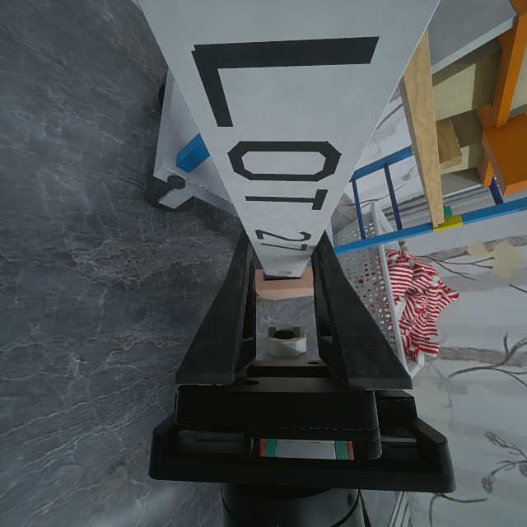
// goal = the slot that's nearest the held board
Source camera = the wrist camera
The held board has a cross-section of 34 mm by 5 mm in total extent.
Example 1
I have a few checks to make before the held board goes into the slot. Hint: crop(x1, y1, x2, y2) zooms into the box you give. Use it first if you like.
crop(240, 200, 340, 300)
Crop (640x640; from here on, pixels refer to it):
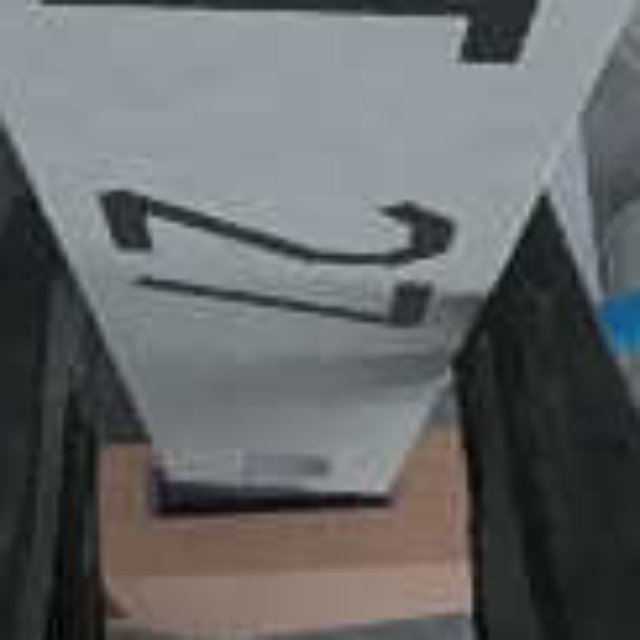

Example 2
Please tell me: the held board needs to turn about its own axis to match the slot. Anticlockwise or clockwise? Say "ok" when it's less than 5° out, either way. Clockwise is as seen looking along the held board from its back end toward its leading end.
Anticlockwise

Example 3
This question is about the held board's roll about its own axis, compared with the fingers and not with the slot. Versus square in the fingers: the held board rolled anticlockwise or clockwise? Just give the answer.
Clockwise

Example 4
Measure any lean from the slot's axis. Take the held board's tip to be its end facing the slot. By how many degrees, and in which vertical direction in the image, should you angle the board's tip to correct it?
4.6° down

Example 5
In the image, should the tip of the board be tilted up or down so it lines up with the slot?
down

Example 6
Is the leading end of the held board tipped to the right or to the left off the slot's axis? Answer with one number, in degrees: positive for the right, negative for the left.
-1.1

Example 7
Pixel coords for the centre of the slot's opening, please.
(270, 486)

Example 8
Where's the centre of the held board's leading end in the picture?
(279, 471)

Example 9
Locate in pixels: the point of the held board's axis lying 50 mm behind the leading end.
(279, 402)

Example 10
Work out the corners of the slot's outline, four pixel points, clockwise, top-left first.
(155, 467), (384, 454), (388, 506), (156, 518)

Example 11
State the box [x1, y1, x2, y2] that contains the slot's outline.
[155, 454, 388, 518]

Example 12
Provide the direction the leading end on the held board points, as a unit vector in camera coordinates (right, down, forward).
[0.09, 0.21, 0.97]

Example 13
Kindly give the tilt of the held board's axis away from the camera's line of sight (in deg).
9.5°

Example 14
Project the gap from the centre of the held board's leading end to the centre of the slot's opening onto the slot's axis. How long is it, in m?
Hard to tell when looking along the axis: roughly 0.0030 to 0.0270 m. A look from the side would help.

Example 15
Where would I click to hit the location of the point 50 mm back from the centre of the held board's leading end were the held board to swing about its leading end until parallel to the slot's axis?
(270, 371)

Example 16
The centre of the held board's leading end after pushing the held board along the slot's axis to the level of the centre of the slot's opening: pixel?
(280, 487)
